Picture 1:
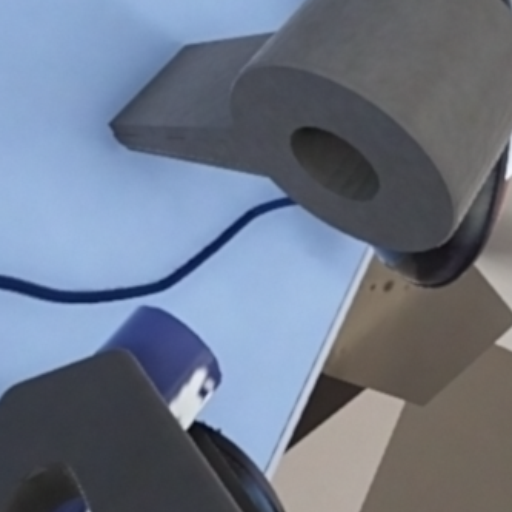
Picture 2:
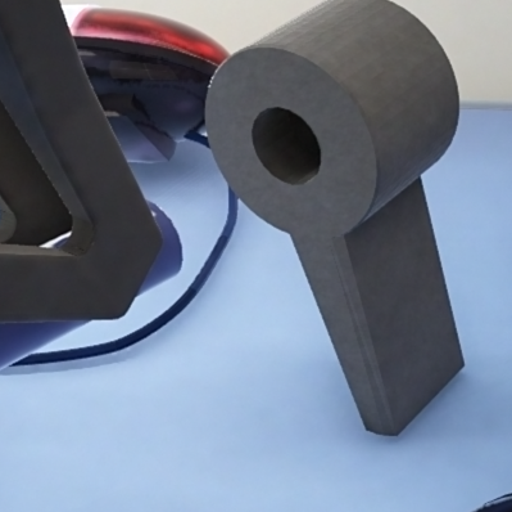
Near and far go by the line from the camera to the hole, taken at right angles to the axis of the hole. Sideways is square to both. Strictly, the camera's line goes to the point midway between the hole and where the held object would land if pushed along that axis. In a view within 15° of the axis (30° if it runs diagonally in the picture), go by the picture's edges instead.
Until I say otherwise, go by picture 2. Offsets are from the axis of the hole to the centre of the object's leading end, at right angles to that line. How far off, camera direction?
2 mm too far from the camera.

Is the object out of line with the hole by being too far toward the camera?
No

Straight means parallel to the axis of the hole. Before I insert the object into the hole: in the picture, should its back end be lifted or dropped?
Dropped

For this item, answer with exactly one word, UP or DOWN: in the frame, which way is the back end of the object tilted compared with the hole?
UP

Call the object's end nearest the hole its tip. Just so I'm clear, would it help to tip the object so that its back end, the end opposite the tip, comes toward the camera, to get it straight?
Yes
